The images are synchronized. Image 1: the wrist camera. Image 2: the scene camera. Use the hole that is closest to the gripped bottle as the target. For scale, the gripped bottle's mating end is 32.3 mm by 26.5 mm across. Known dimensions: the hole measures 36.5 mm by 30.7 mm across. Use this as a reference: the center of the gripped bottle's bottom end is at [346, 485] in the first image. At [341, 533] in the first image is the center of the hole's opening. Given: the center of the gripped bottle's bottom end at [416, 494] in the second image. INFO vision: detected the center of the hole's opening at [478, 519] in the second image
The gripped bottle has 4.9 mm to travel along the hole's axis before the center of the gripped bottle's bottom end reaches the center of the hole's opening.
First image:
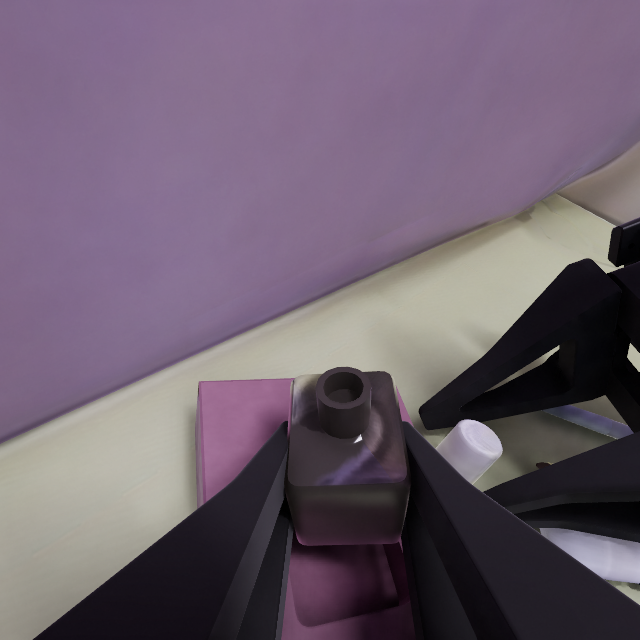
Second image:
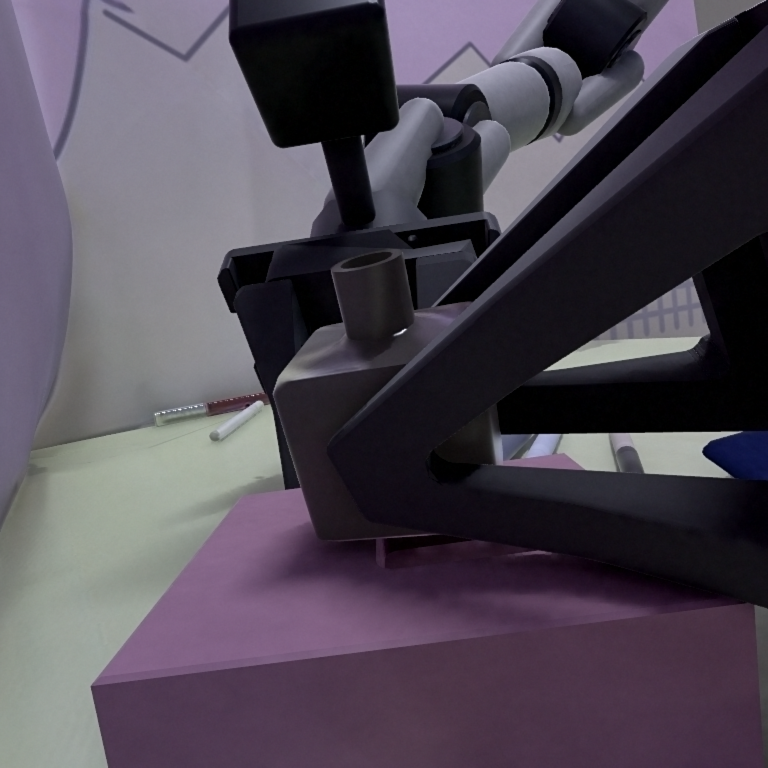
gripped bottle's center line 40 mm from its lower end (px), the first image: [348, 390]
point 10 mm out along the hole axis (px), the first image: [352, 518]
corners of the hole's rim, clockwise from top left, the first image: [273, 474], [373, 463], [419, 602], [298, 629]
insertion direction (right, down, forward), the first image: [-0.24, 0.71, 0.66]
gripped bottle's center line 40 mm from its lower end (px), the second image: [363, 281]
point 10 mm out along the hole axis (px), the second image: [472, 464]
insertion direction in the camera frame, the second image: [0.14, 0.98, 0.12]
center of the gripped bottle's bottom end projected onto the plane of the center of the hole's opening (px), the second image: [419, 520]
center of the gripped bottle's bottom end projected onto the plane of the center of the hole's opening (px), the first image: [342, 493]
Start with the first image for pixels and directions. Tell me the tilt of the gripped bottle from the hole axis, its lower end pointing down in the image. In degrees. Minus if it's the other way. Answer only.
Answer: 2
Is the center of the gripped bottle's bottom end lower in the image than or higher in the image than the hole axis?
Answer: higher
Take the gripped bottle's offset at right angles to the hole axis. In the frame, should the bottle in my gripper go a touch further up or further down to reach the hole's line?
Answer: down
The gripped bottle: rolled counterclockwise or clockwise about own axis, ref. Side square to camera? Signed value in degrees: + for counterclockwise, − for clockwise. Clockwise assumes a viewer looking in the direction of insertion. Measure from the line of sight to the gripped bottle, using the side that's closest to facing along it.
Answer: 4
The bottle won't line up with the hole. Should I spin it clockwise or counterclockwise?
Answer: Spin it 14° counterclockwise.
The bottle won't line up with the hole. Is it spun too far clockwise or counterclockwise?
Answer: It's spun 14° too far clockwise.
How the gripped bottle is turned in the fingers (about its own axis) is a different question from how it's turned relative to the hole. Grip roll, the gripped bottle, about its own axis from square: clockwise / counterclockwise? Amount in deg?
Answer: counterclockwise, 1°
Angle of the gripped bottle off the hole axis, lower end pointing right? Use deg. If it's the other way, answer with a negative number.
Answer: 15
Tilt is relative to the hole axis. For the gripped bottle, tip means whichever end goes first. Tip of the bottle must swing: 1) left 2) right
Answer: 1
